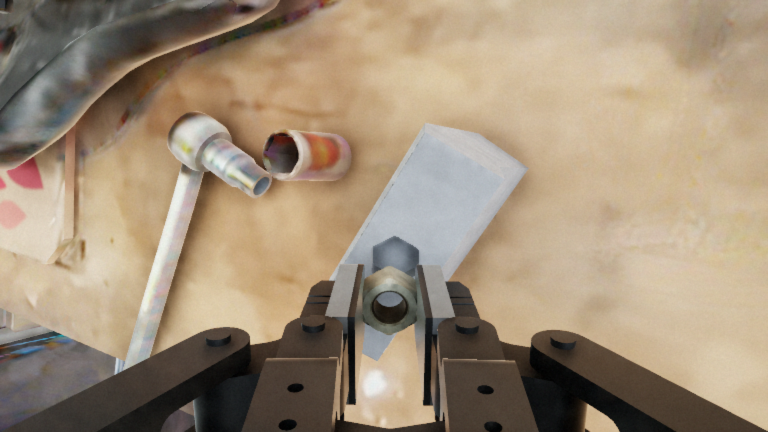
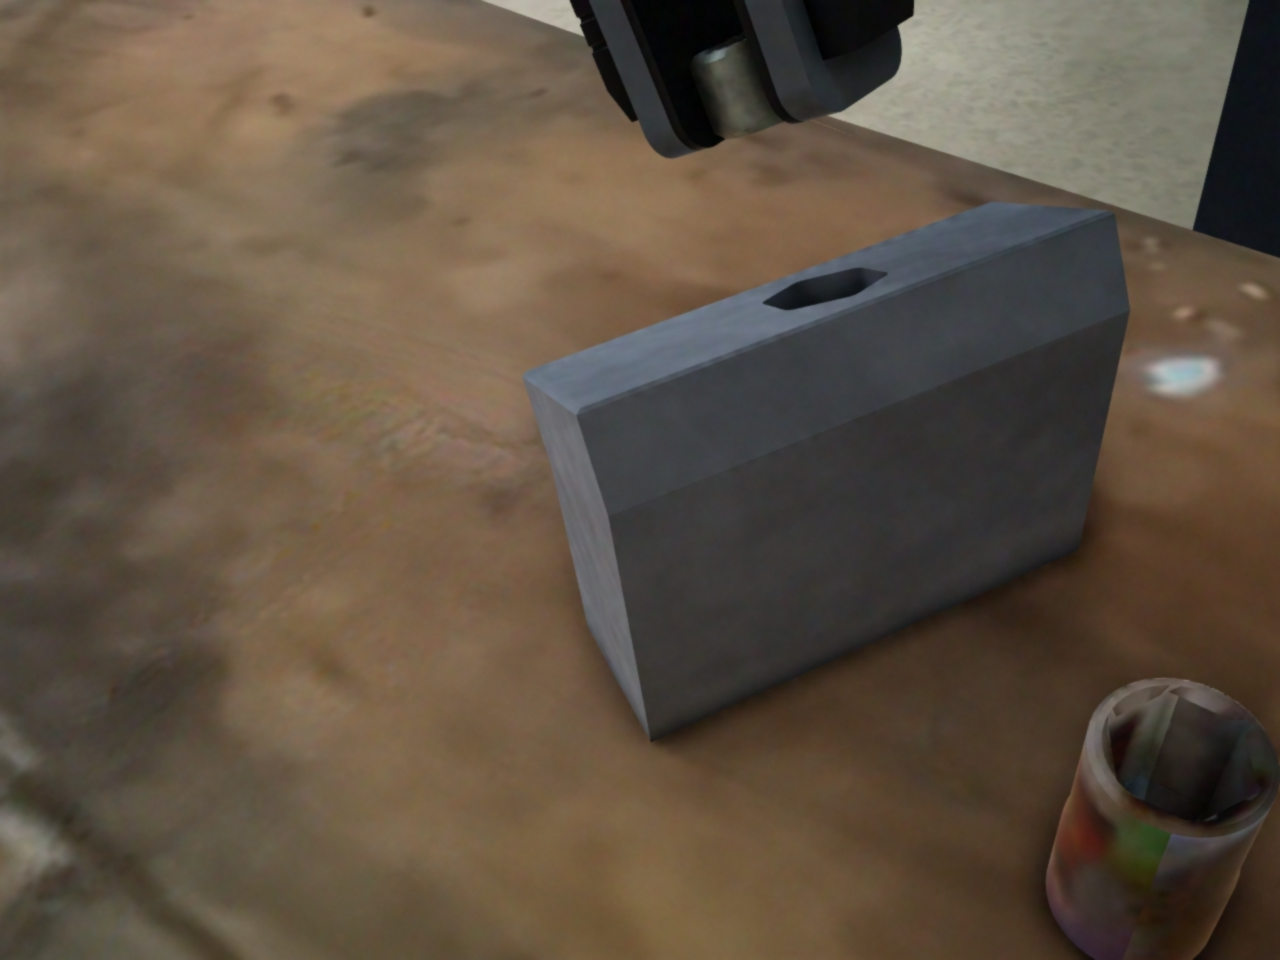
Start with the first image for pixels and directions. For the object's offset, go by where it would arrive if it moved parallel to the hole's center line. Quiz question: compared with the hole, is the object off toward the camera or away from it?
Toward it
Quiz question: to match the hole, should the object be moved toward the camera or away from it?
Away from it
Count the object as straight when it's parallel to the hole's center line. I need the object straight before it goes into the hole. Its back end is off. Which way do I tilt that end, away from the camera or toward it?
Away from the camera.
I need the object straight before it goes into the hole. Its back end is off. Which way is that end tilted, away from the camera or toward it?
Toward the camera.
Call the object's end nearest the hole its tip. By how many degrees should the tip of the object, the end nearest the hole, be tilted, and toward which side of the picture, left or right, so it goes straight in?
3° to the right
